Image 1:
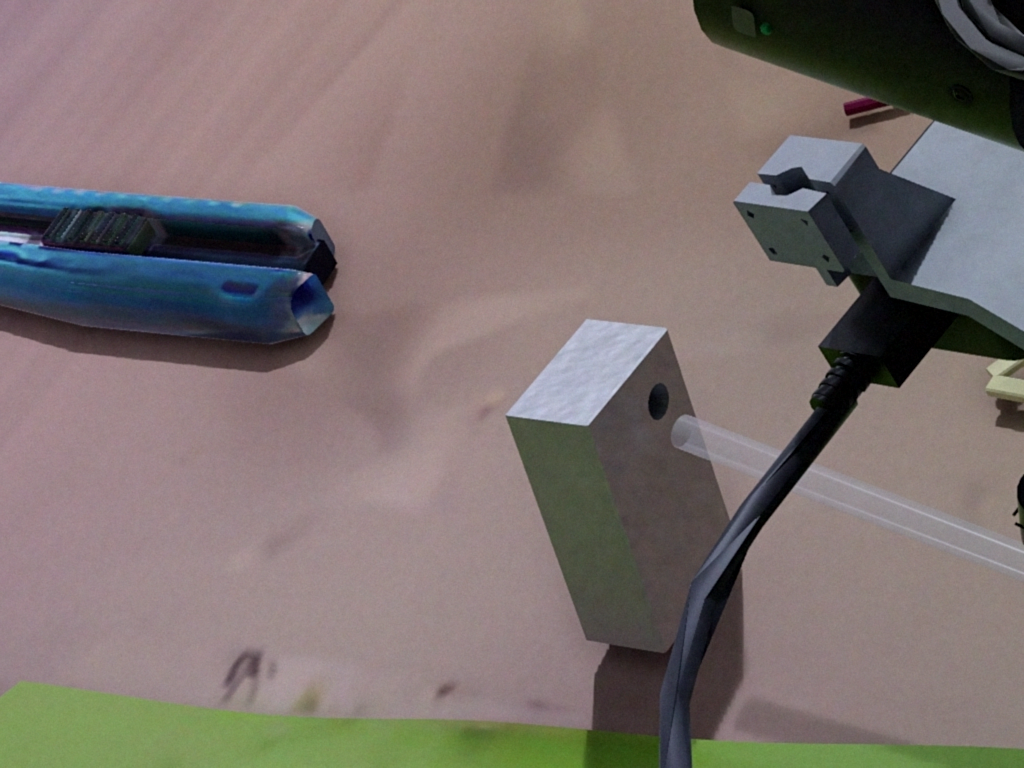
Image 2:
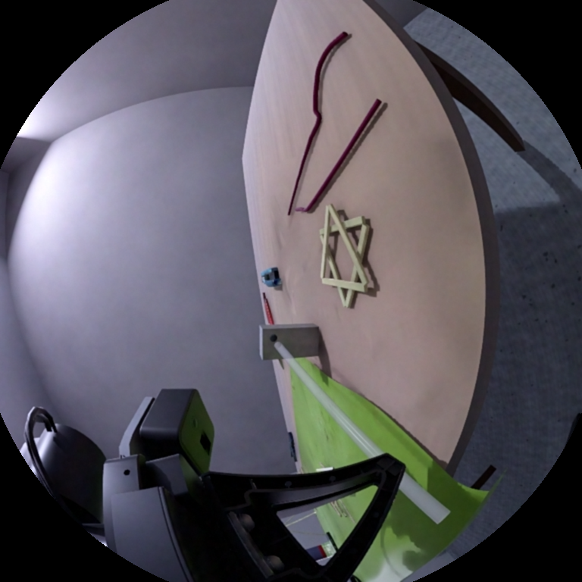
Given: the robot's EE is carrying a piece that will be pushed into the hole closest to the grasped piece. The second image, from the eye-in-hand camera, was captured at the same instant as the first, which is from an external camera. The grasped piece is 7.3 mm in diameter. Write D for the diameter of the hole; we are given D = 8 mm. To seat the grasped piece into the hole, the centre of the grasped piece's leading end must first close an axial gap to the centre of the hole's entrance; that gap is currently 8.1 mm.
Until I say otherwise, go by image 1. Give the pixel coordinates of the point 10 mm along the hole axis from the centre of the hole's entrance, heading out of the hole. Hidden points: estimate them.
(697, 406)
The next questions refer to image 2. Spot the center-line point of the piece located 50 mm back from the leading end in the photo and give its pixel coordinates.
(298, 369)
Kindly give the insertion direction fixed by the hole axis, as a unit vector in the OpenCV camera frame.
[-0.26, -0.04, 0.96]
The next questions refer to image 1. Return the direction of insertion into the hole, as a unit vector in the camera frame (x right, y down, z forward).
[-0.81, -0.10, 0.58]
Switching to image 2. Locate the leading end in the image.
(277, 345)
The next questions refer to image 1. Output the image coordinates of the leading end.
(681, 431)
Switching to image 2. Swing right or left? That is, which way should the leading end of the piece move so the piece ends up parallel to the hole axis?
Right
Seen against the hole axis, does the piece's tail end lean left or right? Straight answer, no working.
Right
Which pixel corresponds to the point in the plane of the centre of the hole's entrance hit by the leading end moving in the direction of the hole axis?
(276, 342)
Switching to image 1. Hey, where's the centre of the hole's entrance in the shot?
(658, 401)
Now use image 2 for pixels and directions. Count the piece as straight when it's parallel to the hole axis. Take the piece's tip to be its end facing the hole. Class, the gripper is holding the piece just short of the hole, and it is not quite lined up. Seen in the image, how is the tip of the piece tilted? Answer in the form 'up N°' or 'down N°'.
up 9°
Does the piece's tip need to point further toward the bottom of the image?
Yes
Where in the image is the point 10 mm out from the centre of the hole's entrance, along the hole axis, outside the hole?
(275, 340)
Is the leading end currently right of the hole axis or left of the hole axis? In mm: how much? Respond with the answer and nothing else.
Right, 2.8 mm
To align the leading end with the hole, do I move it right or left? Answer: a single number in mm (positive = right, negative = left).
-2.8
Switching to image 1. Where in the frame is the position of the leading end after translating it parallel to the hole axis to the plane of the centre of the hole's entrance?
(650, 427)
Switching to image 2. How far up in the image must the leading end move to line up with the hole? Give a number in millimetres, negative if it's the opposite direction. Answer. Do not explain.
5.3
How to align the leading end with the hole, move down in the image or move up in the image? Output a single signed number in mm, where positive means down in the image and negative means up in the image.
-5.3
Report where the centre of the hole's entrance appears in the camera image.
(273, 338)
